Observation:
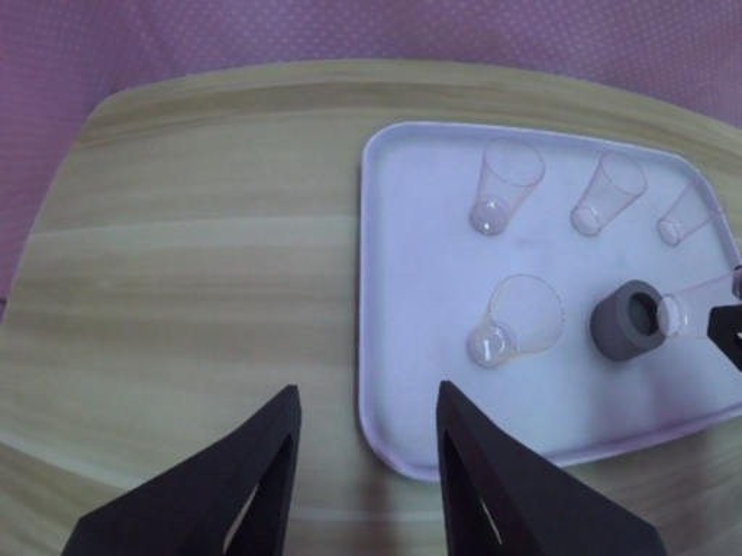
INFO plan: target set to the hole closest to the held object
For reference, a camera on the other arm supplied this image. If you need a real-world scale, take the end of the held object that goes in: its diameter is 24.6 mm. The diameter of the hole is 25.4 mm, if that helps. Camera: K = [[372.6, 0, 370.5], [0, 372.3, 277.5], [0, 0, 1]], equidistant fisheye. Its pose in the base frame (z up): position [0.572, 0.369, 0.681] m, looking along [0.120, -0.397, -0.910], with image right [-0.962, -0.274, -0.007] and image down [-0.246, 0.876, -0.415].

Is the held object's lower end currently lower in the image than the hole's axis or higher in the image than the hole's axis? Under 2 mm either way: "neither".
lower

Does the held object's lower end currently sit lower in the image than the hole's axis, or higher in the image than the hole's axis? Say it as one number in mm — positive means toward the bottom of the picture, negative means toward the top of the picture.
+8.0

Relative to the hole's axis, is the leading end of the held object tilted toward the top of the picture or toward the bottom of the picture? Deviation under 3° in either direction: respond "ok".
up

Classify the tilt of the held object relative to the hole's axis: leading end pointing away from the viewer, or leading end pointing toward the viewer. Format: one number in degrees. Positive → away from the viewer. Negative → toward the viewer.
-4

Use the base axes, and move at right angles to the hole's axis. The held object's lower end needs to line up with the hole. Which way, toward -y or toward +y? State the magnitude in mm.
2.6 mm -y

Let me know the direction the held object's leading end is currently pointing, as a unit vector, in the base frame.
[0.20, -0.20, -0.96]

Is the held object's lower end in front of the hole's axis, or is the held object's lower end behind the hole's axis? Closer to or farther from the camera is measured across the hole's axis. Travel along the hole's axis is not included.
behind

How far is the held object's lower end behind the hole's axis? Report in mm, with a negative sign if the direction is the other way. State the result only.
+7.4

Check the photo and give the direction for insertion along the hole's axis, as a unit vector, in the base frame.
[0.00, 0.00, -1.00]

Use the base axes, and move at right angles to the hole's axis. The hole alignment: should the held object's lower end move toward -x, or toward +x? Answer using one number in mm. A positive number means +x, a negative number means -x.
+10.6

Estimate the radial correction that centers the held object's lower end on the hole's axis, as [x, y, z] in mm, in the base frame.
[10.6, -2.6, 0.0]

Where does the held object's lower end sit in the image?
(668, 316)

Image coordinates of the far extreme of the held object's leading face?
(678, 309)

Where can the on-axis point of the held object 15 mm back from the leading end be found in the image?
(689, 313)

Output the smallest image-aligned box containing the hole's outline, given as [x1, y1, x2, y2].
[627, 291, 660, 335]

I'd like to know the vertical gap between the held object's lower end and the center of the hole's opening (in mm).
9.2

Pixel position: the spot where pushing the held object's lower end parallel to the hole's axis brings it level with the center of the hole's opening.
(658, 321)
